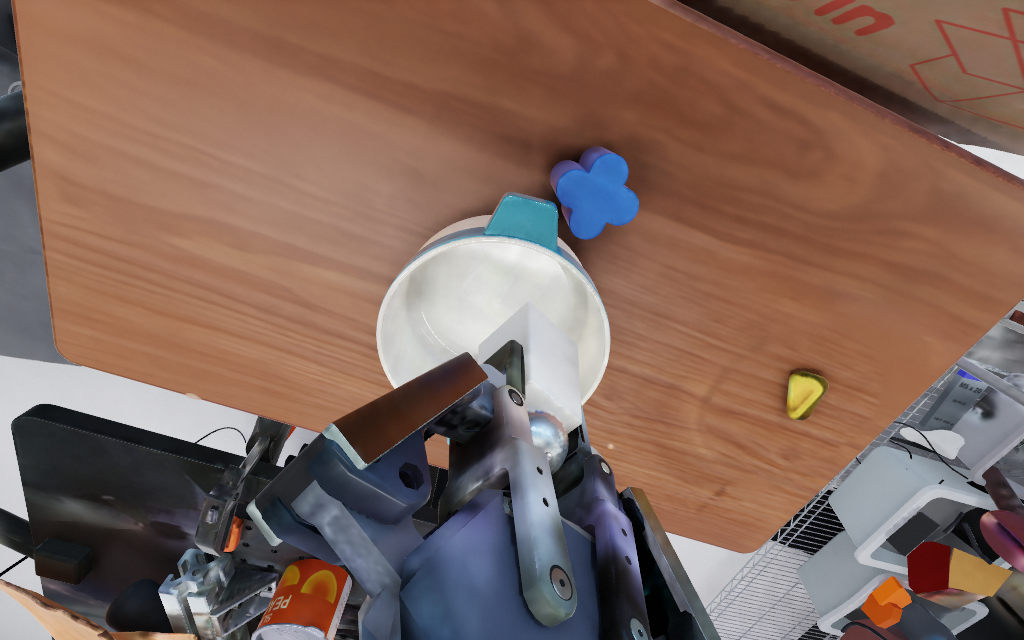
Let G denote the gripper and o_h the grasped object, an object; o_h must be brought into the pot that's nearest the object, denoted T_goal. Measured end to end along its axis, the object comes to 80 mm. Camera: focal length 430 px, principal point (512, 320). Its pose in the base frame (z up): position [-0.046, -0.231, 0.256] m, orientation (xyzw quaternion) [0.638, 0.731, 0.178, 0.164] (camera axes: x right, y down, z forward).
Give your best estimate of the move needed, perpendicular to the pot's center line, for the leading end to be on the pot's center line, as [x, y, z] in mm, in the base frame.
[13.2, -16.2, 0.0]
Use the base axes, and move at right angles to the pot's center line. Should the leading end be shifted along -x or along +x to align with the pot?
+x
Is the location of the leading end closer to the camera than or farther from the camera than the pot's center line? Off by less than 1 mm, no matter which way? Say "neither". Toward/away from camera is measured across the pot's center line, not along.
closer
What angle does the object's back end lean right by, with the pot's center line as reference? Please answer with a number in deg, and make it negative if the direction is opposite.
0
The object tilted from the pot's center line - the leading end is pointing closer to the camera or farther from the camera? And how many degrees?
0 deg
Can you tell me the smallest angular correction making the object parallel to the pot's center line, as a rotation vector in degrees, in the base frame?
[0, 0, 0]
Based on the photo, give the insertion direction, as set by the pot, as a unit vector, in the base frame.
[0.00, 0.00, -1.00]
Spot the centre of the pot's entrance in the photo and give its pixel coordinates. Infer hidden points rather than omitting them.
(493, 350)
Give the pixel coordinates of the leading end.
(528, 345)
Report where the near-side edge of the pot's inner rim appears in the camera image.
(494, 242)
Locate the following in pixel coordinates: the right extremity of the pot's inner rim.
(605, 354)
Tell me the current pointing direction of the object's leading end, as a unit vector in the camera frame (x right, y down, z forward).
[0.01, -0.46, 0.89]
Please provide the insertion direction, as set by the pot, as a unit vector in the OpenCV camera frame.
[0.01, -0.47, 0.88]
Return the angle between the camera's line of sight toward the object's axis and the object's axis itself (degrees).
31
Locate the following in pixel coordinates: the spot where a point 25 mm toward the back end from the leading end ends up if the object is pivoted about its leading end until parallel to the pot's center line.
(529, 374)
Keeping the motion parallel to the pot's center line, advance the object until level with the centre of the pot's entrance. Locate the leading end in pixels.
(527, 333)
